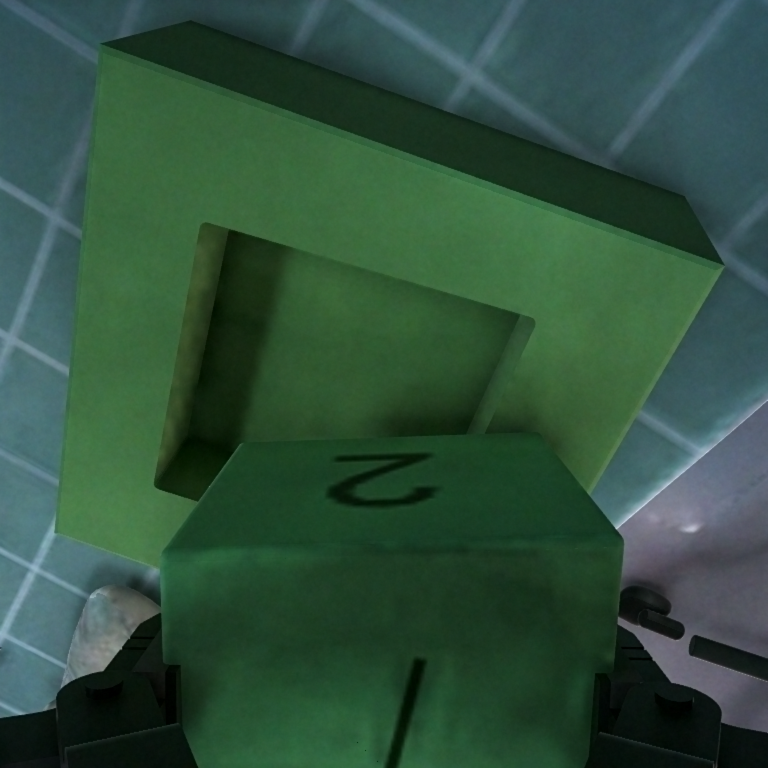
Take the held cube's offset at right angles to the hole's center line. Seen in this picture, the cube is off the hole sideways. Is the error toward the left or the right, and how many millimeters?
Toward the right, 25.9 mm

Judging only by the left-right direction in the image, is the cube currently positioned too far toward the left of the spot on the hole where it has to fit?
No

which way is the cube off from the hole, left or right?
right

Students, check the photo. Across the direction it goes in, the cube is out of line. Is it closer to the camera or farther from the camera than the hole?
Farther

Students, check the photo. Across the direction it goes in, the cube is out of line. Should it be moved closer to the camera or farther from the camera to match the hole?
Closer

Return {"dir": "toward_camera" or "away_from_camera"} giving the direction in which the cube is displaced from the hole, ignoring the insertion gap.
{"dir": "away_from_camera"}

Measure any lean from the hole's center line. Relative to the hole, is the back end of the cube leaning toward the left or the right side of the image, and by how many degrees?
Toward the right side, 3 degrees

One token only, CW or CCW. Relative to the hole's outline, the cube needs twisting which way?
CW

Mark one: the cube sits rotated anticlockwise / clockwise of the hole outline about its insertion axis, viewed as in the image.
anticlockwise

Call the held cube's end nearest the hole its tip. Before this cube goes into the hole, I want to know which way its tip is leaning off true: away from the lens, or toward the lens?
Away from the lens

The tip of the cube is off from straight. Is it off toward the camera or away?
away

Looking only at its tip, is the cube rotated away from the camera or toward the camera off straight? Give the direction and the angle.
Away from the camera, 22°
